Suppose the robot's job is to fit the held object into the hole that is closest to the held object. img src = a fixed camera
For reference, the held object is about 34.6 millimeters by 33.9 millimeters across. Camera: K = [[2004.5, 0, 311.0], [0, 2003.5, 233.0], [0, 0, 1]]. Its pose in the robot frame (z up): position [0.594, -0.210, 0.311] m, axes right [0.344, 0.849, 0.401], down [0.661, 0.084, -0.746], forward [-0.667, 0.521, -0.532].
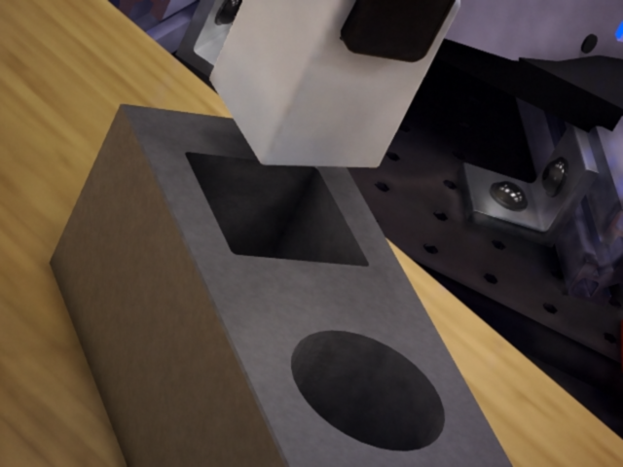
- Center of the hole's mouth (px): [276, 208]
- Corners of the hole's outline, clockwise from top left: [183, 151], [316, 167], [370, 266], [232, 254]
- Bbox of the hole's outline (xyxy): [183, 151, 370, 266]
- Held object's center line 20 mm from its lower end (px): [323, 59]
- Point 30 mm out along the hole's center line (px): [326, 112]
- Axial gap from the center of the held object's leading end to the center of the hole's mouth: 11.7 mm
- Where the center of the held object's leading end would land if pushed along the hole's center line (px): [274, 159]
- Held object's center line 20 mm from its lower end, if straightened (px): [325, 59]
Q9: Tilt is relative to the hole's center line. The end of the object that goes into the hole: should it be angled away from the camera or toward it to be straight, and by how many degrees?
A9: Toward the camera, 2°
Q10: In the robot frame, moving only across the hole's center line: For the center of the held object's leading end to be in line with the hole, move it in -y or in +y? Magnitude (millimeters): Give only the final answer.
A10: 7.0 mm -y
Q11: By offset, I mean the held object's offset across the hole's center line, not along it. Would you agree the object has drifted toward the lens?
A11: No
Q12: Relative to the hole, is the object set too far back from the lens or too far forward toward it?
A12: Too far back from the lens, 20.1 mm.
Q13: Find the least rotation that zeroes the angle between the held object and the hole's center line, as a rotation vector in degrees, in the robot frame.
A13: [-2, 0, 0]
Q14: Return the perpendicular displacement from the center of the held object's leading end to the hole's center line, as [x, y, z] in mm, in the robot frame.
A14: [19.8, -7.0, 0.0]
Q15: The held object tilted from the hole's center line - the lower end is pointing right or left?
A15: Right
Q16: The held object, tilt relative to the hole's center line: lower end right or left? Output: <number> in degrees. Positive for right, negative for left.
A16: +2
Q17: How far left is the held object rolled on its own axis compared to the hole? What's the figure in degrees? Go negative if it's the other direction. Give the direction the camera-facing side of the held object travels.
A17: -5
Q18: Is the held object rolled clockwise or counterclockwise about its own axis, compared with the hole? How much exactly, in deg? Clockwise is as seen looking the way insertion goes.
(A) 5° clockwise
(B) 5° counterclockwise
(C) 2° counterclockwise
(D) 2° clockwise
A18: B
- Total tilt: 2°
